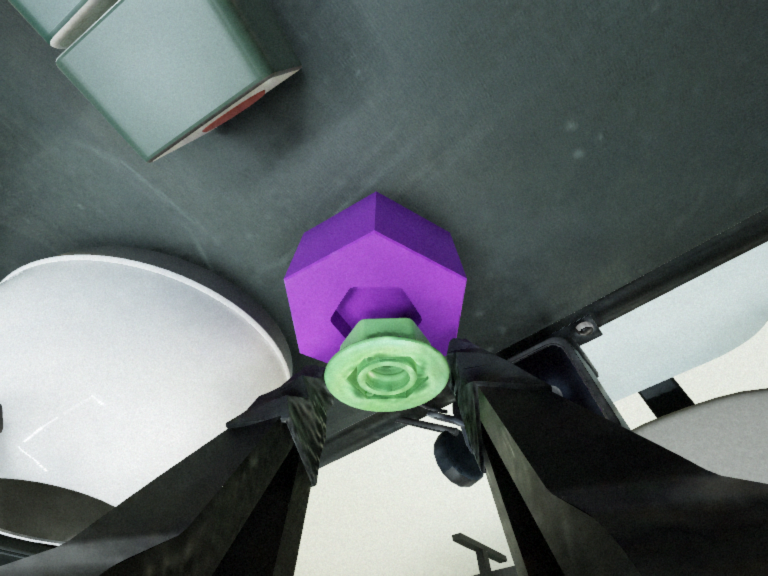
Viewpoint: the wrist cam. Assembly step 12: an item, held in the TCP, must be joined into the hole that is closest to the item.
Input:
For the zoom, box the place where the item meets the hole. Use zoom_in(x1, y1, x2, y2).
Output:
zoom_in(280, 250, 450, 420)
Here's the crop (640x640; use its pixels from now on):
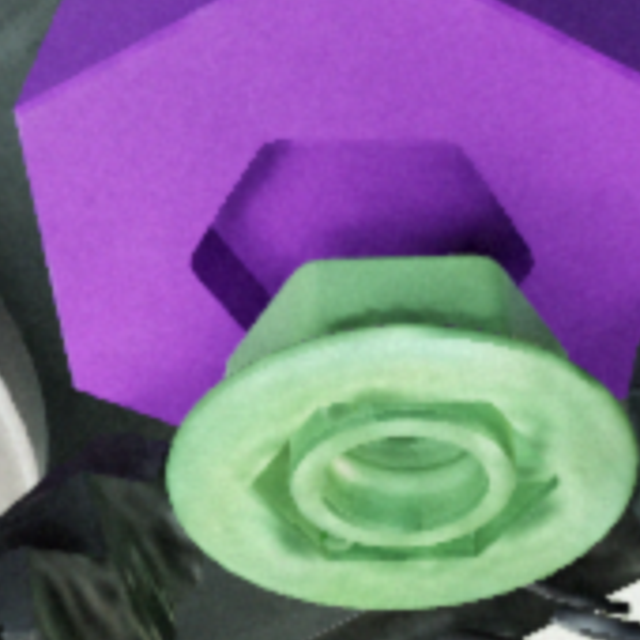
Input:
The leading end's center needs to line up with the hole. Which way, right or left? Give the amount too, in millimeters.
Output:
3 mm left
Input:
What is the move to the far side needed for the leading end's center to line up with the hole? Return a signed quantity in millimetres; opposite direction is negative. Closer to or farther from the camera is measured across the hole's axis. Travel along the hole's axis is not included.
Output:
-1
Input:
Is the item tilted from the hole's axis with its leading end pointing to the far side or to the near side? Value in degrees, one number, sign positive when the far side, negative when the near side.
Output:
-5
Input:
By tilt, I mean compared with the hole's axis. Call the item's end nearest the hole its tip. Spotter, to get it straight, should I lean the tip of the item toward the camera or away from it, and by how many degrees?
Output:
Away from the camera, 5°
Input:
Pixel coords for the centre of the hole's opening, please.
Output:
(361, 263)
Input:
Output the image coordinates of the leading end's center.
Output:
(397, 355)
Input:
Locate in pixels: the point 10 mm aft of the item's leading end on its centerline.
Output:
(402, 460)
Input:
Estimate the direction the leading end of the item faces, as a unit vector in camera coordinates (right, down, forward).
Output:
[-0.04, -0.66, 0.75]
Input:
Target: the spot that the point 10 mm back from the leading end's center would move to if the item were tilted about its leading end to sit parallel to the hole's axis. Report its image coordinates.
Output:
(398, 452)
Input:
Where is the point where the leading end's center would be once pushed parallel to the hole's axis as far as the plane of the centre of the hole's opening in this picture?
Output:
(396, 270)
